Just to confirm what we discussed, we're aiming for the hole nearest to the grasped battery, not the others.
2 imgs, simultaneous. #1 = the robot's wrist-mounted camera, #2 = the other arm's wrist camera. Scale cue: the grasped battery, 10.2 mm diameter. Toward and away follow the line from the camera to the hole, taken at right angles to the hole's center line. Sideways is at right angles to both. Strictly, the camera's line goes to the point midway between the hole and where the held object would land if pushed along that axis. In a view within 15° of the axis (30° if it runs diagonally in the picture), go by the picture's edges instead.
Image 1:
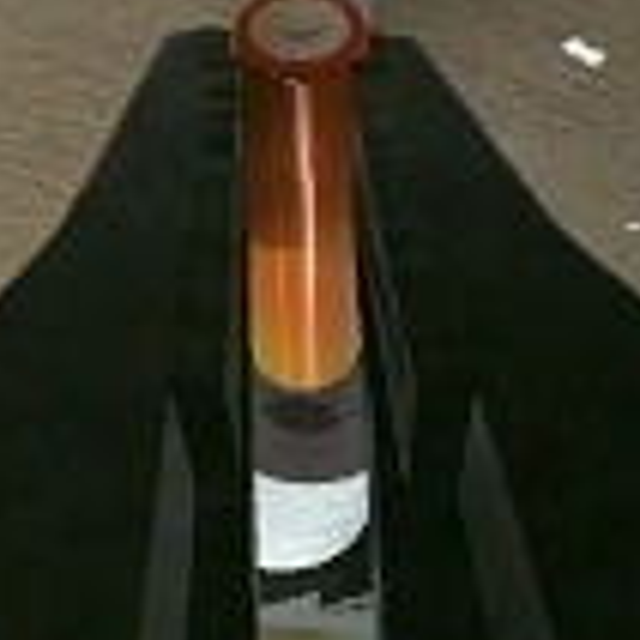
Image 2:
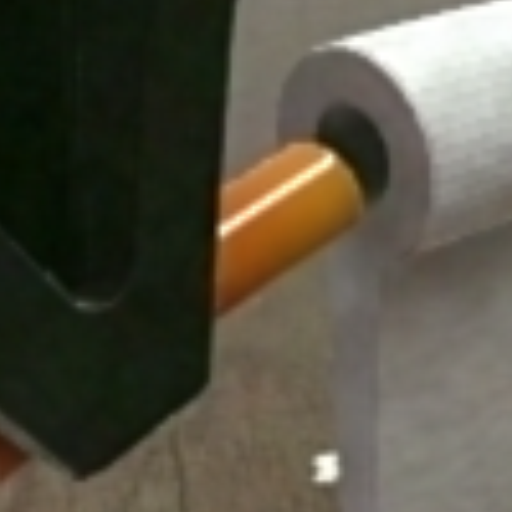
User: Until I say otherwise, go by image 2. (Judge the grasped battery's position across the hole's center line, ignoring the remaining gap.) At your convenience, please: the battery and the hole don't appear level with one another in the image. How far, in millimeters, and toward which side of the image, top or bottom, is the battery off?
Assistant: Toward the bottom, 1.9 mm

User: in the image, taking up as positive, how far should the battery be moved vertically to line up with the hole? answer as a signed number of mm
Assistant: +1.9 mm

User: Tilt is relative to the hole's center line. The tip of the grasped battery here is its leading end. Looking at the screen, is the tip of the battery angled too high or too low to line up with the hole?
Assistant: Too high
